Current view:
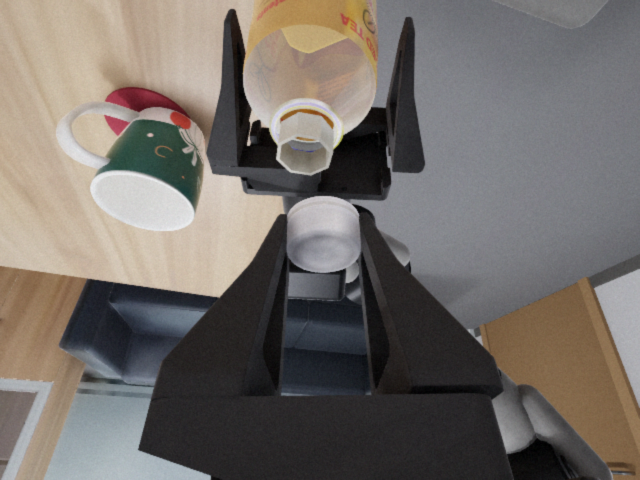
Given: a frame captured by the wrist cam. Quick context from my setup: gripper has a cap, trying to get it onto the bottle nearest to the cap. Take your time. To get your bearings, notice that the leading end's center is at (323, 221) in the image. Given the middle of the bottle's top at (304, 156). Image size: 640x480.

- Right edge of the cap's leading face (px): (359, 223)
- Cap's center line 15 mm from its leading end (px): (323, 251)
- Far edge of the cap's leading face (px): (321, 244)
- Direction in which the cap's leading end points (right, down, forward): [-0.01, -0.79, 0.61]
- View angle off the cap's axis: 49.3°
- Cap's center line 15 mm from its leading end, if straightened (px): (321, 254)
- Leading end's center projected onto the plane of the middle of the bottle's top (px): (325, 178)
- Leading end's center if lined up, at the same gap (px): (300, 201)
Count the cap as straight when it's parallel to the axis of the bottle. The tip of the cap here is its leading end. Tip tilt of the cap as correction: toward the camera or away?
As correction, the tip should be tilted 6.7° toward the camera.
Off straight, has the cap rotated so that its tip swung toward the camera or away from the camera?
Away from the camera
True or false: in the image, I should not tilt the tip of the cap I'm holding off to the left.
True
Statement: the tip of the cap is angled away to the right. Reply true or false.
false
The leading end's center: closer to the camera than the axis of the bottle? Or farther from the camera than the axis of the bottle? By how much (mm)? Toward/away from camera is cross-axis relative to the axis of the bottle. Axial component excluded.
Farther, 12.7 mm
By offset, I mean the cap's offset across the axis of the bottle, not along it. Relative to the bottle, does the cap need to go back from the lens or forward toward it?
Forward toward the lens, 12.7 mm.
